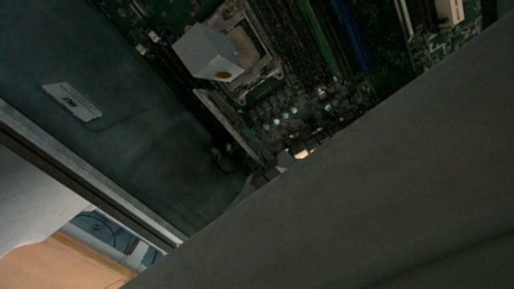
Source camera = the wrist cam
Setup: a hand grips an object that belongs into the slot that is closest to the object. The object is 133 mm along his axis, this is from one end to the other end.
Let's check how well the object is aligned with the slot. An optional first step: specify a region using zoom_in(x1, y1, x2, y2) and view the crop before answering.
zoom_in(80, 0, 300, 220)
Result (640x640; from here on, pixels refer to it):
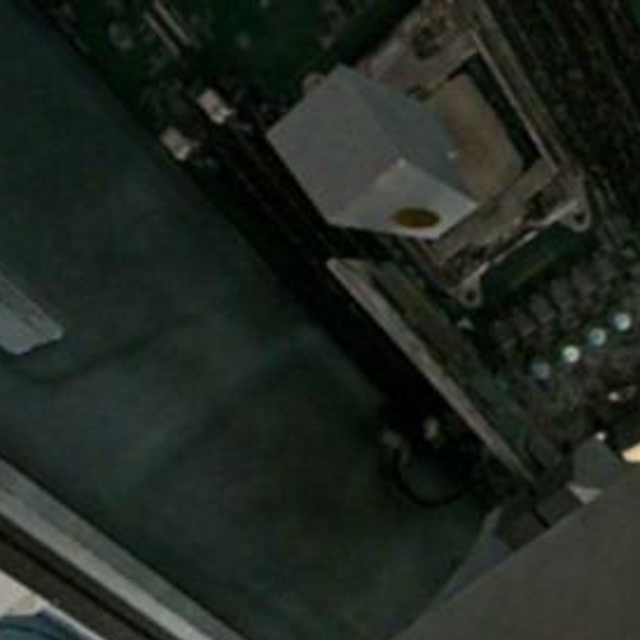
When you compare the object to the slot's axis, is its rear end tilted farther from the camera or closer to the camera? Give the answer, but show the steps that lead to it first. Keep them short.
If it were straight, the object would be seen about 78° from end-on
It's seen about 74° from end-on
Its rear end leans 78 - 74 = 4° closer to the camera, so its leading end points farther from the camera
Final answer: closer
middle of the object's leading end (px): (364, 263)
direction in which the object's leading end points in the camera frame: [-0.66, -0.75, -0.12]
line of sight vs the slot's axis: 78°
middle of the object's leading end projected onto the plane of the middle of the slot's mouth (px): (344, 235)
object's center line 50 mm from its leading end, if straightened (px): (496, 448)
